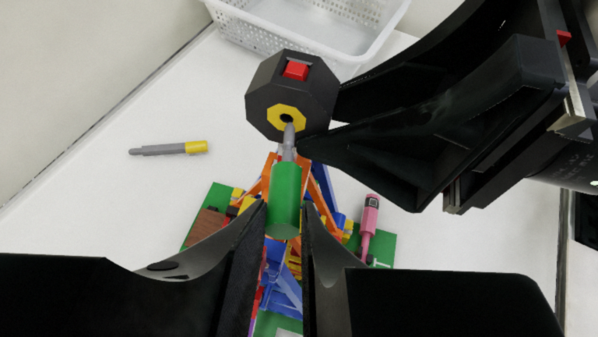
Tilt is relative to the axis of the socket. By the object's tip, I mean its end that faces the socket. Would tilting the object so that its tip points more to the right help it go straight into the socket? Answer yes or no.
yes

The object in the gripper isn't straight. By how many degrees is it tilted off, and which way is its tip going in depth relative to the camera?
8.2°, tip away from the camera

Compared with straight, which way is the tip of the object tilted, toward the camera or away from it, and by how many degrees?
Away from the camera, 8.2°

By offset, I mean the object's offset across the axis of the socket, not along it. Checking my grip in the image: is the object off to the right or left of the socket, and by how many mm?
Right, 2.9 mm
